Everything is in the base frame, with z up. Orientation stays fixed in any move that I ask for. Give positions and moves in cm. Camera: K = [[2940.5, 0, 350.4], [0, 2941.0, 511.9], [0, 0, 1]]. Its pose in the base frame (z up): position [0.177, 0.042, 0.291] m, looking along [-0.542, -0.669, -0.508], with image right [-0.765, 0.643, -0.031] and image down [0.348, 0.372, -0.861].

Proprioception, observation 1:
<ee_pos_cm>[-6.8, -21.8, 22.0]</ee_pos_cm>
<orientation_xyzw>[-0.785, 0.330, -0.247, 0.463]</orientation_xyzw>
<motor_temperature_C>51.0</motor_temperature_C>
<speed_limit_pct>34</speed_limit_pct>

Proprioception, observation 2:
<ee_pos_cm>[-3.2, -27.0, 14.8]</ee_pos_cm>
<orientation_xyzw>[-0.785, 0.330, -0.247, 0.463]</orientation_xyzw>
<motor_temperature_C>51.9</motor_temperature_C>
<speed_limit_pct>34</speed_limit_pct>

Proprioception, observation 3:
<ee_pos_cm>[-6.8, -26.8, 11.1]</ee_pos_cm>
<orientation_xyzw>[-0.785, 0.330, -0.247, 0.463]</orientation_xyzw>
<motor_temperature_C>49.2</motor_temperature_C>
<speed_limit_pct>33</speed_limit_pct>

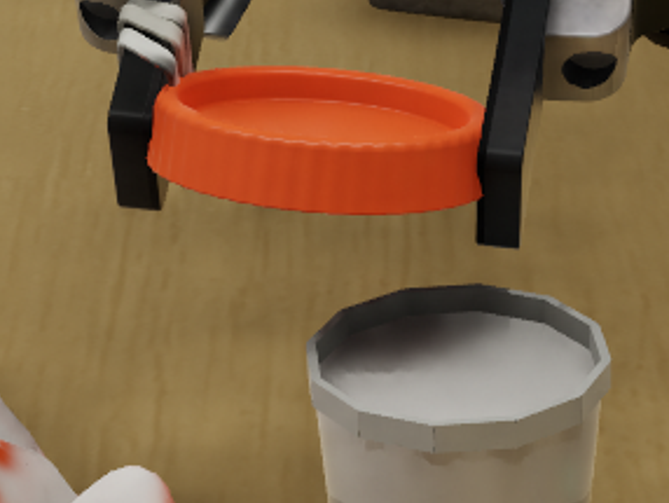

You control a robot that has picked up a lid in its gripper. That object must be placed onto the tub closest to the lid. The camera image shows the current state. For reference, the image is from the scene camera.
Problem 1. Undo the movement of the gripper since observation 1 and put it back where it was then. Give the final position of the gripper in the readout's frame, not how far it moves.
[-6.8, -21.8, 22.0]
